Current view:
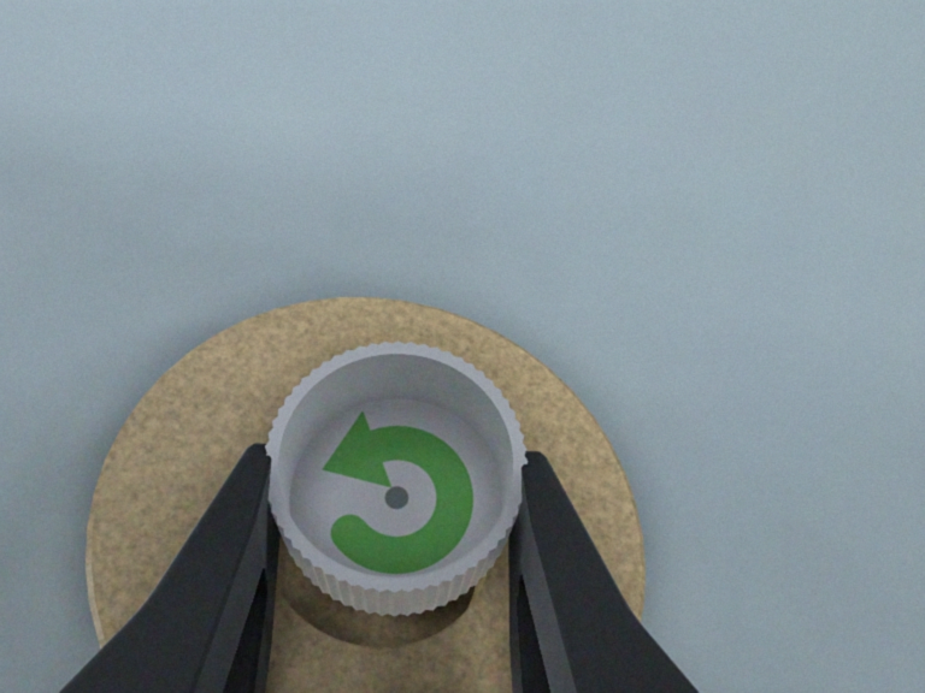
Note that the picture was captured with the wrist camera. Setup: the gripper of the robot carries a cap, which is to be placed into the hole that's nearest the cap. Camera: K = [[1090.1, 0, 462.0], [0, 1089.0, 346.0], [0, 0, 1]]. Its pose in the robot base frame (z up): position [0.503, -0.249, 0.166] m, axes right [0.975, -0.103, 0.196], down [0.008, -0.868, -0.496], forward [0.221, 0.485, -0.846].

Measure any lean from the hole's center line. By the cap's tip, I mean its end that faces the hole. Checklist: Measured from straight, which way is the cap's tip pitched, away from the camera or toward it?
The tip is pitched 8° away from the camera.
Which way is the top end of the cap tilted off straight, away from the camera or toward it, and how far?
Toward the camera, 8 degrees
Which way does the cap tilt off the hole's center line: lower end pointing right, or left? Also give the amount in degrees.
6° right
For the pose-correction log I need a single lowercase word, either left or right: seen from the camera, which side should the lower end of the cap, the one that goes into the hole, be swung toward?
left
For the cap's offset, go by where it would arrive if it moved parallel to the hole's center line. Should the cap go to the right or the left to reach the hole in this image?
The left
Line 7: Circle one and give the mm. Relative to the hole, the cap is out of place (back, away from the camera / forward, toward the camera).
Back, away from the camera, 1 mm
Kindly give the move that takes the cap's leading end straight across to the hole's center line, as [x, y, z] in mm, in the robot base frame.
[-1.2, -1.1, 0.0]
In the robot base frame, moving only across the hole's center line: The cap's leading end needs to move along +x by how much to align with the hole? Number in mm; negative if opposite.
-1
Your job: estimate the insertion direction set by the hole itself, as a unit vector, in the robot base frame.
[0.00, 0.00, -1.00]
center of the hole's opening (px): [379, 531]
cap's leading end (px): [396, 501]
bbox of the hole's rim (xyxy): [261, 426, 492, 647]
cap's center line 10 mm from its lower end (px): [396, 478]
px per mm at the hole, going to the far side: 6.8
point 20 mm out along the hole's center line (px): [401, 474]
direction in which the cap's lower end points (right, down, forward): [-0.05, 0.42, 0.91]
